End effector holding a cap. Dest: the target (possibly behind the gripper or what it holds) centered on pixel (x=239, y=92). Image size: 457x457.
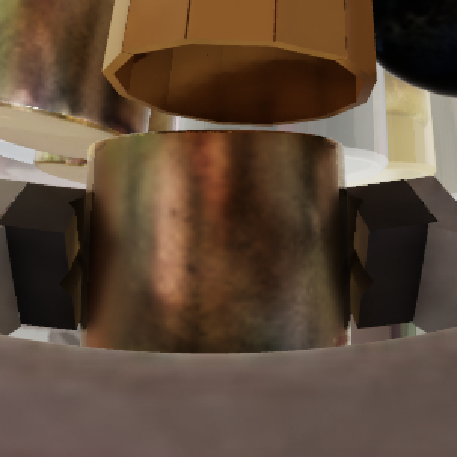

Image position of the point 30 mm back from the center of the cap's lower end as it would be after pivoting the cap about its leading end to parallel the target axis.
(201, 340)
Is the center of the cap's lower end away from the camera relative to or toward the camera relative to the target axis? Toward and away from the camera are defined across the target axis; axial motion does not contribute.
Away
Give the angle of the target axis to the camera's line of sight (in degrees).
72.0 degrees
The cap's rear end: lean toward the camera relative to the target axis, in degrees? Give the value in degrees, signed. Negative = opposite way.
-1.2
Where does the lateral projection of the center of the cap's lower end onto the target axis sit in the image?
(237, 122)
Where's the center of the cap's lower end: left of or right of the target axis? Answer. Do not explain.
Left
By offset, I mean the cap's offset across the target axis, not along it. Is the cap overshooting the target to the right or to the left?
left
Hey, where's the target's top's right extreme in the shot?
(373, 96)
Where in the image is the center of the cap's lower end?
(216, 156)
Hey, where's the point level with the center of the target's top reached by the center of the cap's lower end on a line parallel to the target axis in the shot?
(218, 132)
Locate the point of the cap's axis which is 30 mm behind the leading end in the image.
(216, 340)
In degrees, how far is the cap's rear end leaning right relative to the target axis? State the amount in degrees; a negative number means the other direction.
4.2
